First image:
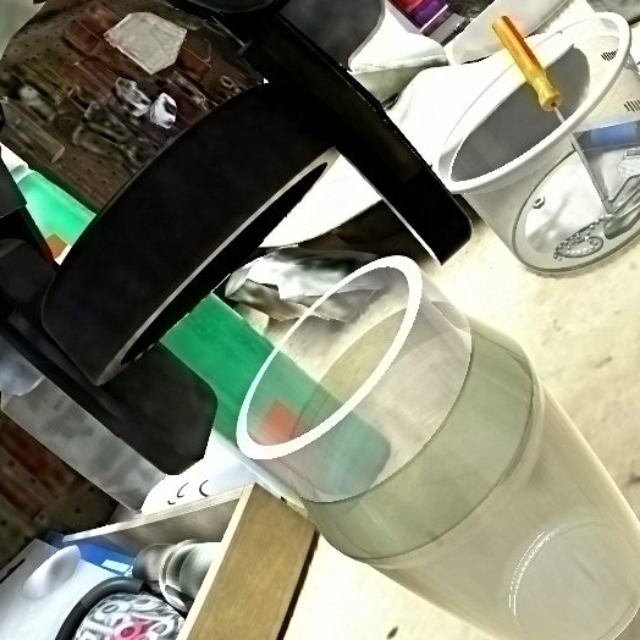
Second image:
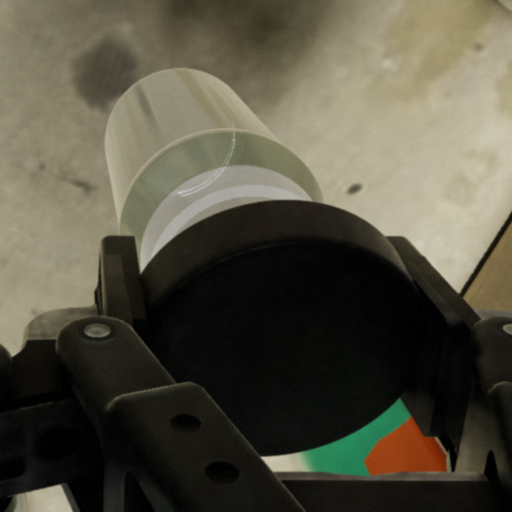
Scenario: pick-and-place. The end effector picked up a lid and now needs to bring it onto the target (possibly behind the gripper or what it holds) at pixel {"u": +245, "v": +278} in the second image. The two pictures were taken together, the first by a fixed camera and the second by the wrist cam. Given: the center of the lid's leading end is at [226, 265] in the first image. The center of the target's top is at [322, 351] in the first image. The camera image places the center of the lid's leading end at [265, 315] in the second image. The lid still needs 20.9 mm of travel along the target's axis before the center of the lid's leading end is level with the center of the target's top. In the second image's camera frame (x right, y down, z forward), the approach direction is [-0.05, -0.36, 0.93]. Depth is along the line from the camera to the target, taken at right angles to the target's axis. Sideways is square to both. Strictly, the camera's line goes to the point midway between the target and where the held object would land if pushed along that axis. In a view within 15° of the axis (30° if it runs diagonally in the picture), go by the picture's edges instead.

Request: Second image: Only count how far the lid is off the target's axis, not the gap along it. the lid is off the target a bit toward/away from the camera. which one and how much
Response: toward, 2.9 mm
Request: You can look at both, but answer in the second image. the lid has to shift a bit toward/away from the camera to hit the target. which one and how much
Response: away, 2.9 mm
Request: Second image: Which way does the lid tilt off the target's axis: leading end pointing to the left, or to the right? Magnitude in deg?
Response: 6 deg right
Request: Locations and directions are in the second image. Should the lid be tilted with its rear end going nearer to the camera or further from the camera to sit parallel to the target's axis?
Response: nearer
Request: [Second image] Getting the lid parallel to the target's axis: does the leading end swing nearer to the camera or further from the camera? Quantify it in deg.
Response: 11 deg further
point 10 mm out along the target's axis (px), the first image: [276, 311]
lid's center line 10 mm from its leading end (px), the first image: [178, 216]
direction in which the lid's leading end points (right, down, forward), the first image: [0.69, 0.72, -0.08]
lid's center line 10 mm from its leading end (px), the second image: [277, 354]
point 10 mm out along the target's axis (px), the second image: [256, 301]
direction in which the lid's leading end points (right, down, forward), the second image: [-0.03, -0.56, 0.83]
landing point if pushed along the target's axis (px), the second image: [241, 266]
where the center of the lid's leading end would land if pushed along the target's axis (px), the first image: [328, 355]
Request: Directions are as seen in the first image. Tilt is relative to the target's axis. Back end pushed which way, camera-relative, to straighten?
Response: Toward the camera.
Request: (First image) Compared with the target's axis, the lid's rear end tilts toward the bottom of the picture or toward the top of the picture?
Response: up
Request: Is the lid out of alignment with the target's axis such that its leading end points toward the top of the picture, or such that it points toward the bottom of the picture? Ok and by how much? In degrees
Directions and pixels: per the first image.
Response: 5 deg down
